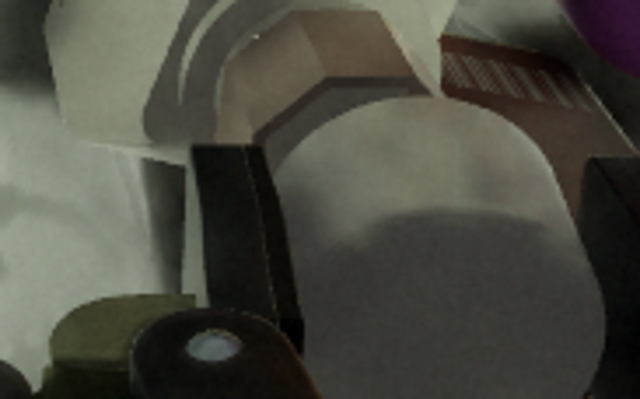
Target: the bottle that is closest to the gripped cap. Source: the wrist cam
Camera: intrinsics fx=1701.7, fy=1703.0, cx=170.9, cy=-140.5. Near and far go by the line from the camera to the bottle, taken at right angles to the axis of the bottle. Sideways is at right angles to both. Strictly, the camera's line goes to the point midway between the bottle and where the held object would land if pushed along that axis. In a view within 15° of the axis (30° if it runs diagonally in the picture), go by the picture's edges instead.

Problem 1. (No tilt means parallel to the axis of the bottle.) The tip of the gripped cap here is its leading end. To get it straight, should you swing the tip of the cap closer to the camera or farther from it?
closer
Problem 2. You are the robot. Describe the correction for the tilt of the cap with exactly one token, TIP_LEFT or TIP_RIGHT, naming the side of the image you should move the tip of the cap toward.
TIP_LEFT
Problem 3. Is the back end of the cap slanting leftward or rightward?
It slants leftward.
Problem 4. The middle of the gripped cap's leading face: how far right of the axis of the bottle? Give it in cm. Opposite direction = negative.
0.25
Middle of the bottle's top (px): (355, 174)
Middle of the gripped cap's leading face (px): (409, 230)
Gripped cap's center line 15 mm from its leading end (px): (437, 326)
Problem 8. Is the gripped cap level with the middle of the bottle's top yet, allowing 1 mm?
No
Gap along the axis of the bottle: 1.09 cm
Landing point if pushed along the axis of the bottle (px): (378, 167)
